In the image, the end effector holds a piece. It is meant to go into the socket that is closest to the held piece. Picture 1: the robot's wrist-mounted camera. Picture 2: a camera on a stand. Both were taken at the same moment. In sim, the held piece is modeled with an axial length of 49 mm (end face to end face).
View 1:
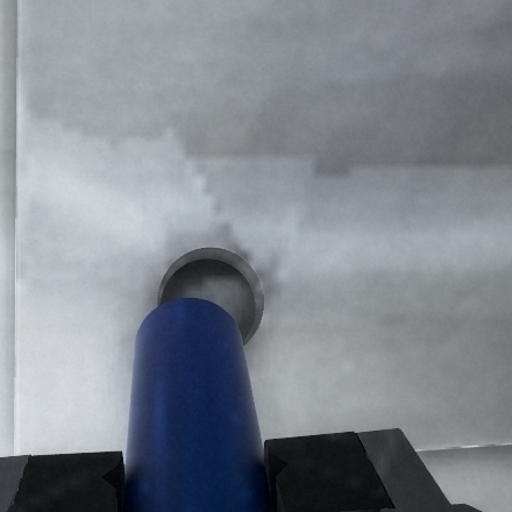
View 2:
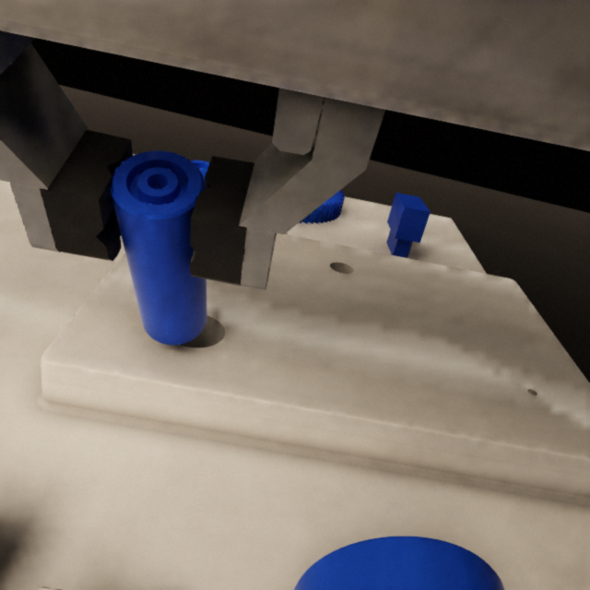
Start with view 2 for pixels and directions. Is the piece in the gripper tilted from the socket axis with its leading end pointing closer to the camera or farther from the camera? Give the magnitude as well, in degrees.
Farther, 29°

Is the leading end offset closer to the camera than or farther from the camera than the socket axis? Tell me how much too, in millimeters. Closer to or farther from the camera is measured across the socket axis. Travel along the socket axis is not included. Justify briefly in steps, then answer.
Leading end at (174, 317), socket at (194, 329)
Gap along the axis ≈ 7.1 mm
Pushed straight in, it lands at (172, 340)
Its miss has a component of 13.1 px closer to the camera
Scale that way ≈ 2.12 px/mm
Offset = 13.1 / 2.12 = 6.2 mm
Final answer: Closer, 6.2 mm

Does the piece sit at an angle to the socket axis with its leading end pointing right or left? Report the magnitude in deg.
Right, 5°
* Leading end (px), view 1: (188, 346)
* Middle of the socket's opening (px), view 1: (211, 300)
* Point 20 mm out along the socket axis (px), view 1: (217, 289)
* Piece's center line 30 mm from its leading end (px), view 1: (196, 480)
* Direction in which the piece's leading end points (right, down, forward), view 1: [-0.03, -0.18, 0.98]
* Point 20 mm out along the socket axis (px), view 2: (201, 263)
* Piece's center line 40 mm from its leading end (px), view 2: (162, 215)
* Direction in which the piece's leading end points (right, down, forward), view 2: [-0.13, 0.52, 0.85]
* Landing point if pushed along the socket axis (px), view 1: (187, 347)
